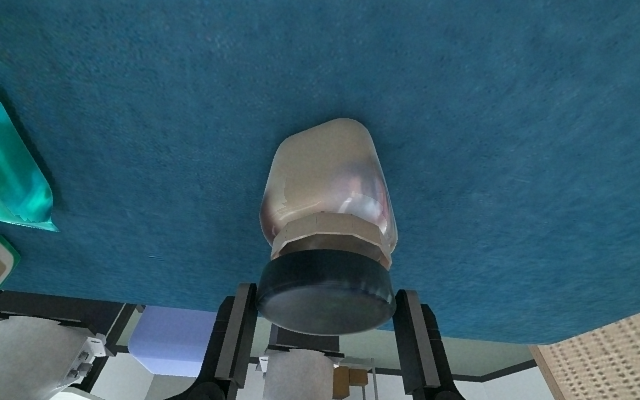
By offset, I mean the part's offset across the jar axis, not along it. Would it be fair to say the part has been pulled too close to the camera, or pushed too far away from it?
pushed
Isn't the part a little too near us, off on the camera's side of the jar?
No
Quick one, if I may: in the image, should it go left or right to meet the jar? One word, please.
right
